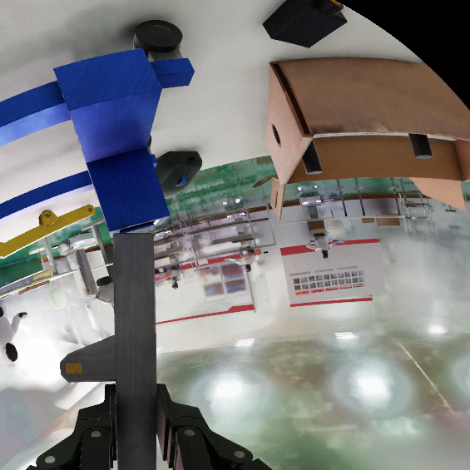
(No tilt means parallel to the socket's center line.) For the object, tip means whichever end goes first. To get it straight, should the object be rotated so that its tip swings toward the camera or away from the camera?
Toward the camera
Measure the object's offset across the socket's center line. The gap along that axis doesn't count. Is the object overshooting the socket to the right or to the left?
left
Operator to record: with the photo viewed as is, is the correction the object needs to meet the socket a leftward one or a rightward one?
Rightward
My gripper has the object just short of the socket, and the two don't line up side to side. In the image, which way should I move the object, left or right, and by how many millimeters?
Right, 5 mm
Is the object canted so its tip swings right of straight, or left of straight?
Right
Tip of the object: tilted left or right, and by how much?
Right by 14°
